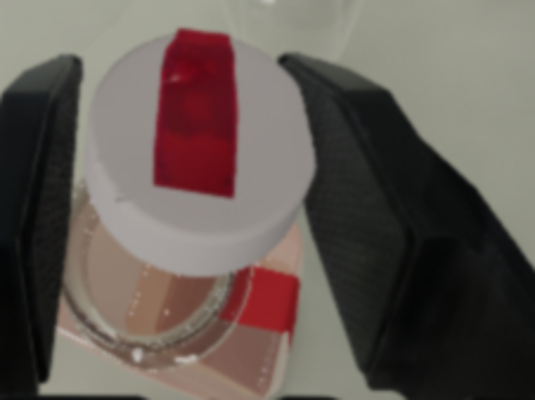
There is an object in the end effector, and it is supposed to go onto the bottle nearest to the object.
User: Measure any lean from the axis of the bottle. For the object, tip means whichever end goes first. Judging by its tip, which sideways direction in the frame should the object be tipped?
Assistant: Right

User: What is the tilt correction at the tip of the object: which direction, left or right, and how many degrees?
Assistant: Right, 14°

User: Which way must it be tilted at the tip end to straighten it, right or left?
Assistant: right

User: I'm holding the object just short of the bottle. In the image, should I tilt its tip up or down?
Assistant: Up

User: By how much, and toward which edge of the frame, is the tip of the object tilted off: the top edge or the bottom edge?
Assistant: 5° toward the bottom edge

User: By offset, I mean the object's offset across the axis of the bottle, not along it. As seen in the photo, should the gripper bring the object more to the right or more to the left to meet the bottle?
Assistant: It should bring it more to the left.

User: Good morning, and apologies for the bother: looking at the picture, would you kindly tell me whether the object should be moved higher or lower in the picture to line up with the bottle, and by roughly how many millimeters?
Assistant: Lower, by 11.2 mm

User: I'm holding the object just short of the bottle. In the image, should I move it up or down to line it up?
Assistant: down
